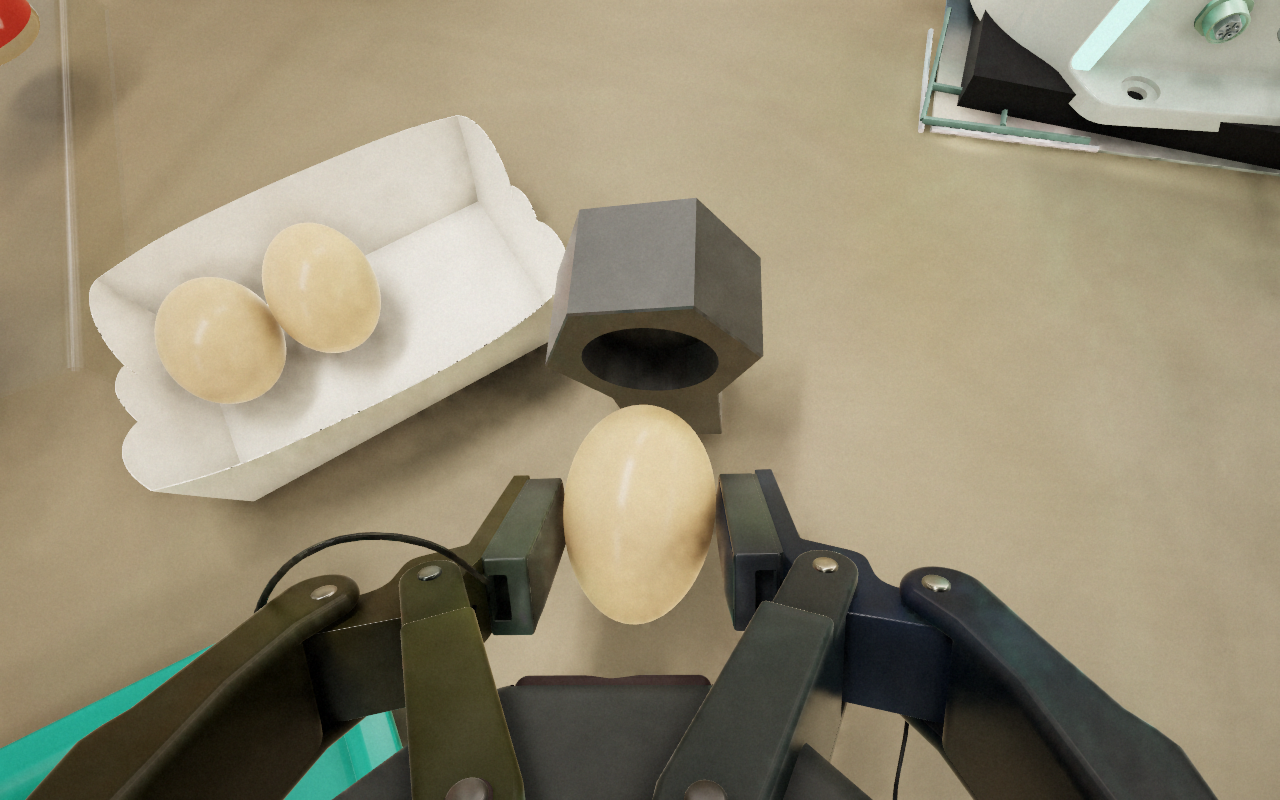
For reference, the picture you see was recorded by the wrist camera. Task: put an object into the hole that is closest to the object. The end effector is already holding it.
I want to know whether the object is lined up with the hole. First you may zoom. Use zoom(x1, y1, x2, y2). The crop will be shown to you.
zoom(440, 200, 940, 700)
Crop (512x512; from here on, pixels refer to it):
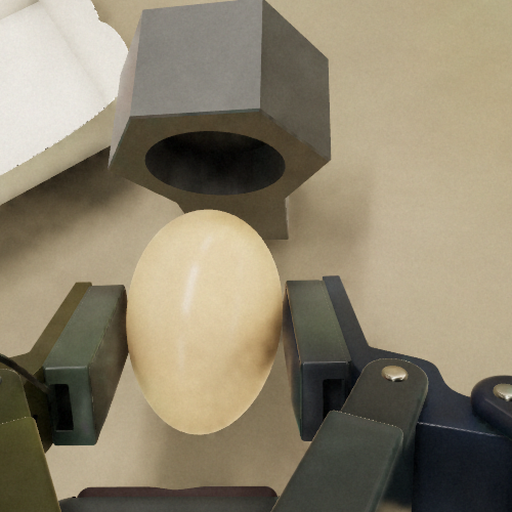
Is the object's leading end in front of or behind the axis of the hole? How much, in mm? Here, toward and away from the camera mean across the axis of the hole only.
behind, 0.5 mm
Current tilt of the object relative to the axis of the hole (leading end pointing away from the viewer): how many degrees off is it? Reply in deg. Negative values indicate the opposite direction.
-8
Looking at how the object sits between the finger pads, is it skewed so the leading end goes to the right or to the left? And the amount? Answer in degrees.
right, 6°
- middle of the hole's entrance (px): (214, 166)
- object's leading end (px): (212, 211)
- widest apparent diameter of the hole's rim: 140 px
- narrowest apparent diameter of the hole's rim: 64 px
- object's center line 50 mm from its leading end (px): (198, 394)
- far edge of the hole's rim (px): (213, 194)
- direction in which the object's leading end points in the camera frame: [0.08, -0.96, 0.26]
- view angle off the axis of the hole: 63°
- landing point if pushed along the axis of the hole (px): (215, 167)
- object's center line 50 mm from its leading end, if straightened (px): (202, 393)
